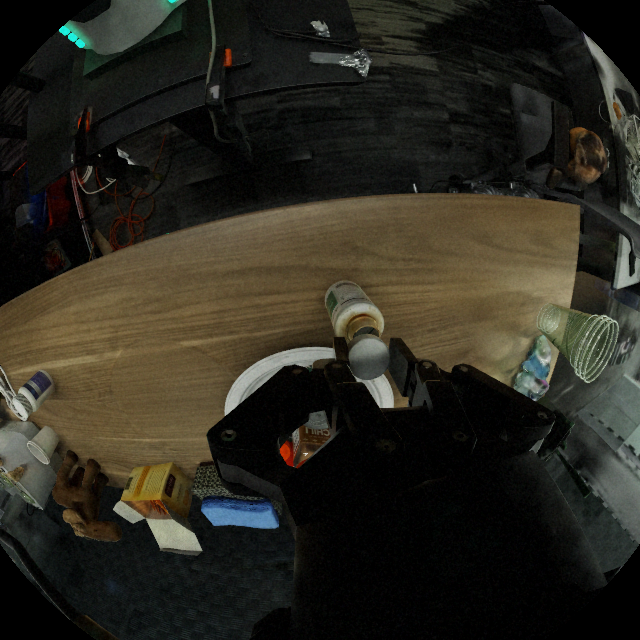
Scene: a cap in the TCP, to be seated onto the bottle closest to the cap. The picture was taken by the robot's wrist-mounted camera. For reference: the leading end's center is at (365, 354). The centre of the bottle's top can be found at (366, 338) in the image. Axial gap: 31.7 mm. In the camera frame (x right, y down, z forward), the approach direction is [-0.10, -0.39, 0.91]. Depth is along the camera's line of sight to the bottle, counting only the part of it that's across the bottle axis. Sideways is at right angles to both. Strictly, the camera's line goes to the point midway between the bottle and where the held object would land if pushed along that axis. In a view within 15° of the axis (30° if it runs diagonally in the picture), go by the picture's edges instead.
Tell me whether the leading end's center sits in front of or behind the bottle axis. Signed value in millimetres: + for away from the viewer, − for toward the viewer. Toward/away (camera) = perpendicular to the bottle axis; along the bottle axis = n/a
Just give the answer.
-8.8
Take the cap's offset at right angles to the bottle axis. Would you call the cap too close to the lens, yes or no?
Yes
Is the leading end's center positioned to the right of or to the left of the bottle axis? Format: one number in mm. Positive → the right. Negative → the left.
-5.8
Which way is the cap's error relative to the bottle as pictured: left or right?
Left
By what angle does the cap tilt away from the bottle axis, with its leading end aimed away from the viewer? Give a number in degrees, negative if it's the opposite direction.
+15
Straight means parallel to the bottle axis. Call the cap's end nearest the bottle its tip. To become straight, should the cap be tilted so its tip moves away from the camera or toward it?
It should be tilted so its tip moves toward the camera.
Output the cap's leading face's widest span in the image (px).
44
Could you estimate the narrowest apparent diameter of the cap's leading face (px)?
41
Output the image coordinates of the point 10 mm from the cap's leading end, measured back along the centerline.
(368, 359)
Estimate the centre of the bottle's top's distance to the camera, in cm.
20.4 cm
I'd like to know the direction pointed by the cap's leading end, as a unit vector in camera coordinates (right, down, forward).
[-0.03, -0.15, 0.99]
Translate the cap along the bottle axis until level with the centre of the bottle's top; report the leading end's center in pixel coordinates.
(354, 333)
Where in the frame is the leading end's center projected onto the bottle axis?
(378, 360)
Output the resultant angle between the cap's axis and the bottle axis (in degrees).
15
